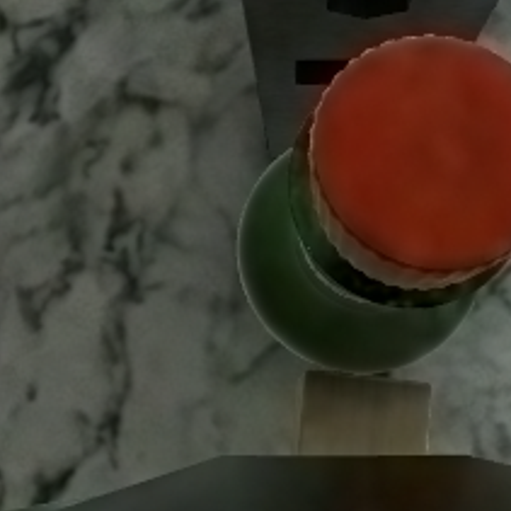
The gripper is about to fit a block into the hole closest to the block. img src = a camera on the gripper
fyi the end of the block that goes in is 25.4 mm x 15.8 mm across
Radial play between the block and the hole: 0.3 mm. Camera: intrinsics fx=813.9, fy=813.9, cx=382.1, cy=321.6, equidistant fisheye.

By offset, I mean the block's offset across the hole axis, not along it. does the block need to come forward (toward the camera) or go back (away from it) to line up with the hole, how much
back, 5 mm

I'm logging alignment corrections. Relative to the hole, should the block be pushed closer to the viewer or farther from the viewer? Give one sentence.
It should be pushed farther from the viewer.

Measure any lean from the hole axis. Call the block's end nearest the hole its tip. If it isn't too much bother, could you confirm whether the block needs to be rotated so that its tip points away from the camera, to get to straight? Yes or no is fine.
No

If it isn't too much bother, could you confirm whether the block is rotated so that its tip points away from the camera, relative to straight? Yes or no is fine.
Yes

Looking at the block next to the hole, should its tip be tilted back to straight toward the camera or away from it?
Its tip should be tilted back toward the camera.

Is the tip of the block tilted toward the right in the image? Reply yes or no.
yes
